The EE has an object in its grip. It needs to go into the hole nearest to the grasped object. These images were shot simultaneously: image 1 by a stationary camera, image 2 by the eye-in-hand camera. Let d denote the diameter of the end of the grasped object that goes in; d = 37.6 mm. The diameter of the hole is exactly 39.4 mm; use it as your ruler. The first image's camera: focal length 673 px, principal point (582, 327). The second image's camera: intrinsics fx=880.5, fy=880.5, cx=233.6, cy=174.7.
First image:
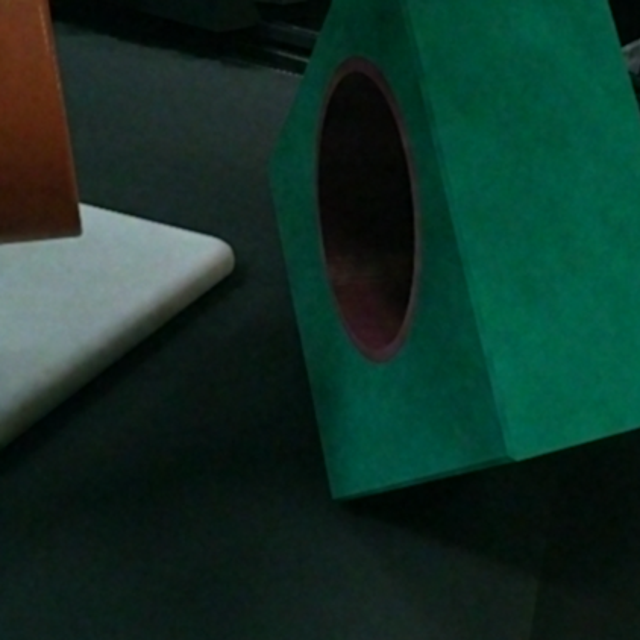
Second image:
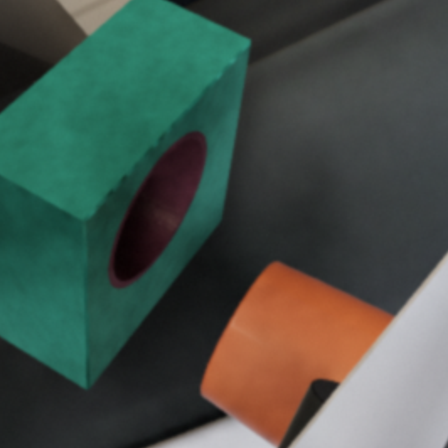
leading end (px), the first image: (62, 94)
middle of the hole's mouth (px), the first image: (359, 215)
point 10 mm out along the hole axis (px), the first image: (286, 216)
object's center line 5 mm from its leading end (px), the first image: (8, 91)
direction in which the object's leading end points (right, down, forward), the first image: [0.81, -0.12, 0.58]
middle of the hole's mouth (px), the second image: (160, 210)
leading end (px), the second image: (239, 327)
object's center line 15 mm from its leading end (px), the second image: (298, 360)
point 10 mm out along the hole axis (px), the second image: (194, 229)
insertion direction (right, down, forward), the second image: [-0.86, -0.44, 0.25]
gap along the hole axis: 33 mm
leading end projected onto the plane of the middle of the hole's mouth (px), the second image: (120, 259)
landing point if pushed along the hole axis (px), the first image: (334, 113)
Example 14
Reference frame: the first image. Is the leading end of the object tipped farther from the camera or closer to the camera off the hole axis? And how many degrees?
1° closer
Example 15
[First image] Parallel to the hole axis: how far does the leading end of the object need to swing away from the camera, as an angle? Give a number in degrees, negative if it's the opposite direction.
+1
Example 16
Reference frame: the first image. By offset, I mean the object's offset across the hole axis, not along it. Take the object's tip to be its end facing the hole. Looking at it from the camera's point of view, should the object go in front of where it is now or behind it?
front
